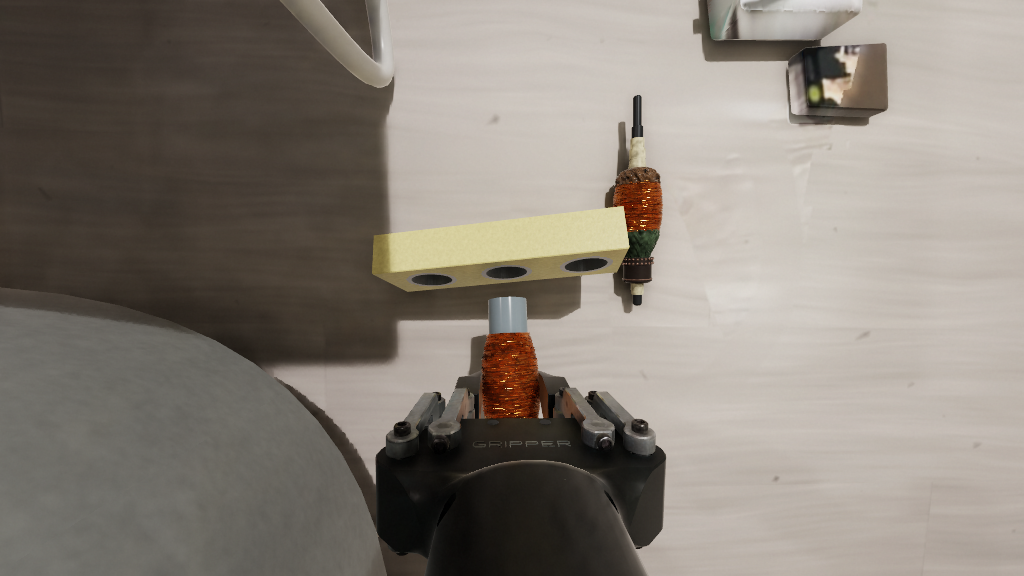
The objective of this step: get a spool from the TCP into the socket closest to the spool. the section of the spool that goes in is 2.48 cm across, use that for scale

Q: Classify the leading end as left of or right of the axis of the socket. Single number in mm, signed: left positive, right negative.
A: +1

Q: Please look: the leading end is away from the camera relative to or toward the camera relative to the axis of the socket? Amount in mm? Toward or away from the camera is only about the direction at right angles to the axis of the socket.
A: Hard to tell from this view: probably between 8 mm toward and 2 mm away. A closer look or another angle would help.

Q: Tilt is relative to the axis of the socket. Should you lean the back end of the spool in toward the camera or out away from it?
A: toward

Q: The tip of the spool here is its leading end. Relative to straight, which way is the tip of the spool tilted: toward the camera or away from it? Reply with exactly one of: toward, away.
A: toward
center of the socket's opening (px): [506, 272]
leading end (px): [507, 299]
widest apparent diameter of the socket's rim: 41 px
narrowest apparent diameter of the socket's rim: 12 px
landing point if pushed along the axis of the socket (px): [505, 273]
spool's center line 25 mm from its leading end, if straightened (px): [509, 338]
